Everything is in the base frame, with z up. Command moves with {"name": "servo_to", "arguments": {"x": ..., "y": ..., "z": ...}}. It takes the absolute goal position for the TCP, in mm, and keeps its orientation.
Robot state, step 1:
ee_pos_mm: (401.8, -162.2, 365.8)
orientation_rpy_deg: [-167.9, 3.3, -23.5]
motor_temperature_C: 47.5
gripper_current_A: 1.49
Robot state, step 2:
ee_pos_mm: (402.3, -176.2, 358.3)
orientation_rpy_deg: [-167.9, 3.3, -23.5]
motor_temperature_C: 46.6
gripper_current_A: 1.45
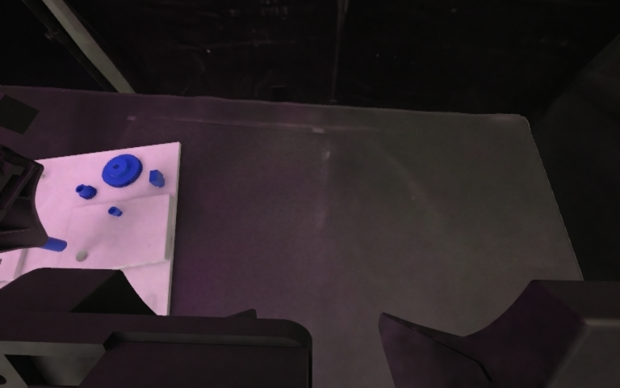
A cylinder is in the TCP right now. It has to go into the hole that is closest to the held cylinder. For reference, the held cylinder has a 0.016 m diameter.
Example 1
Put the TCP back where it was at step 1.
{"name": "servo_to", "arguments": {"x": 401.8, "y": -162.2, "z": 365.8}}
